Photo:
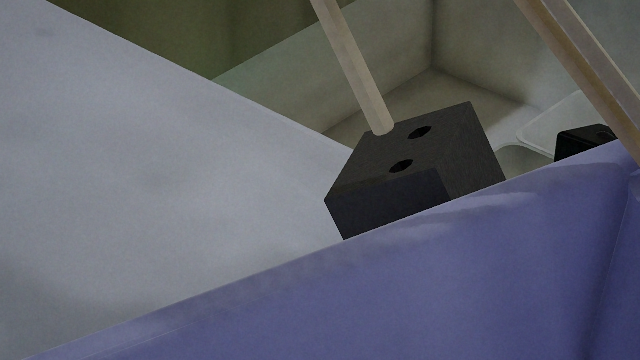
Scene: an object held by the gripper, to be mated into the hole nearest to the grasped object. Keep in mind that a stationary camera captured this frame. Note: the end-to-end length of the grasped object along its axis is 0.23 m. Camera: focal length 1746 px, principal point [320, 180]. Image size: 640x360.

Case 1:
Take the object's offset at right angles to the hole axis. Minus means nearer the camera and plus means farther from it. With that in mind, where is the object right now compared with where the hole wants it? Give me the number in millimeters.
-5.2 mm
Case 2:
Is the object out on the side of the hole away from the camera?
No
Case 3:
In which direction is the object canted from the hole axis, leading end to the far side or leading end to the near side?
Near side
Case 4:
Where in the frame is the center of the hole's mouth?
[401, 166]
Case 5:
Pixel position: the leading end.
[385, 131]
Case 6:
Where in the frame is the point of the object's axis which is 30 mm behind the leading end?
[339, 35]
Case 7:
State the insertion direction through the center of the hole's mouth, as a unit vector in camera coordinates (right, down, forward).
[0.42, 0.84, 0.34]
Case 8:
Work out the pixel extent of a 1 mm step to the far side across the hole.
1.2
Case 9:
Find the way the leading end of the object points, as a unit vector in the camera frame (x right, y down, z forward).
[0.43, 0.87, 0.26]
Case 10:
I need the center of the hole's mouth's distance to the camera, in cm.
49.3 cm
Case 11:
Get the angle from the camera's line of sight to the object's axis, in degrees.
75.2 degrees
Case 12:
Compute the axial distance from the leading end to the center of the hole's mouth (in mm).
13.1 mm
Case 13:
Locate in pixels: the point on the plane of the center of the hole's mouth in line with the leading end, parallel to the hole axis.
[404, 171]
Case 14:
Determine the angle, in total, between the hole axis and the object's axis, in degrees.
4.5 degrees
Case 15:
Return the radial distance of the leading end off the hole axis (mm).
5.2 mm
